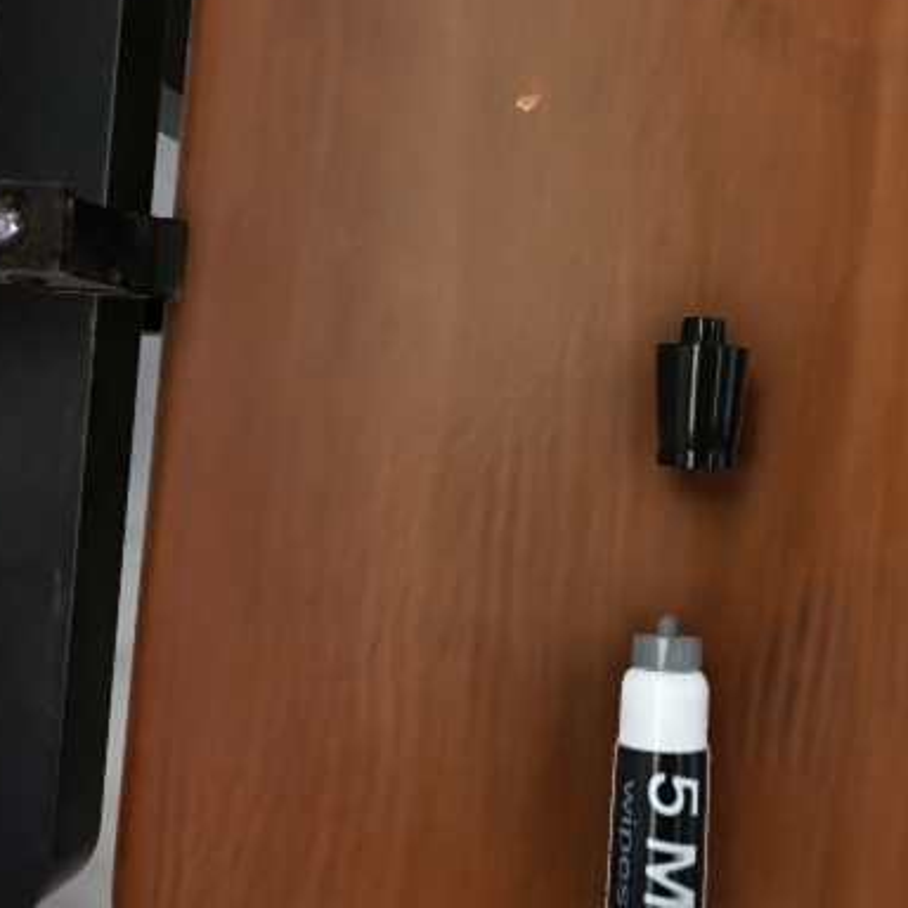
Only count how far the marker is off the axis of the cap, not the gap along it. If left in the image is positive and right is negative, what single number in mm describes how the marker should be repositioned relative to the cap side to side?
-3.2 mm
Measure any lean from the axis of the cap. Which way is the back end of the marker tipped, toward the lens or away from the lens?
Toward the lens
